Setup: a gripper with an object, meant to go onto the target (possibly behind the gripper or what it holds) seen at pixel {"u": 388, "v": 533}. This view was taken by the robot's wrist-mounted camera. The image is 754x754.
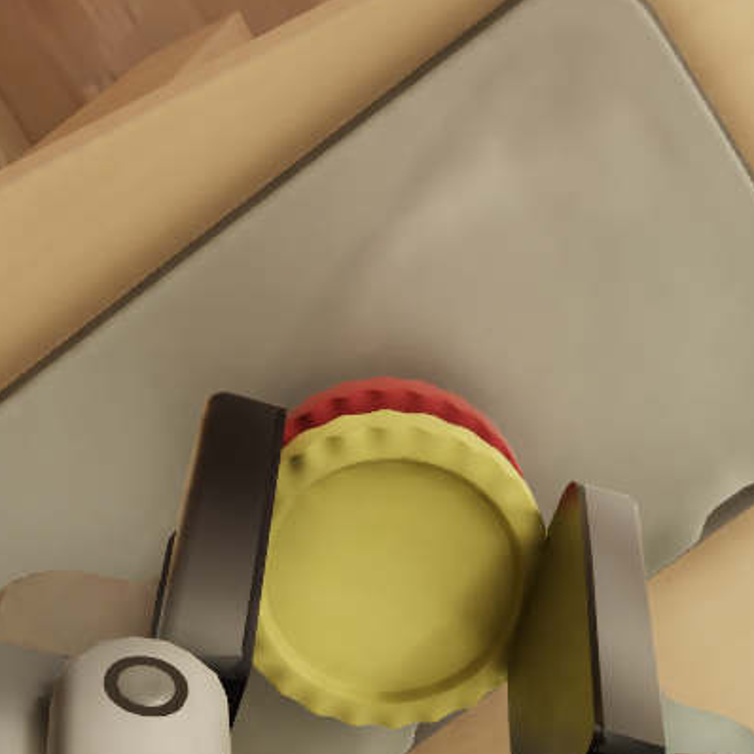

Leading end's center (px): [388, 561]
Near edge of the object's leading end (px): [372, 408]
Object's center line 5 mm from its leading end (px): [391, 581]
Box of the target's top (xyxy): [240, 391, 534, 667]
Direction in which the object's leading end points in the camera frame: [-0.17, -0.42, 0.89]
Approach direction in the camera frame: [-0.15, -0.40, 0.90]
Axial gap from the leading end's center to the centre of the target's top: 1.51 cm
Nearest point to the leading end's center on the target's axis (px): [393, 583]
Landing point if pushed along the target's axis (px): [383, 512]
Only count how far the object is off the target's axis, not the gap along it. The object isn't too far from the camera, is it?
No, it isn't.
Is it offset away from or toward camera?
Toward
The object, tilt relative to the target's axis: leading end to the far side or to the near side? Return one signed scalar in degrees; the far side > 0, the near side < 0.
-2
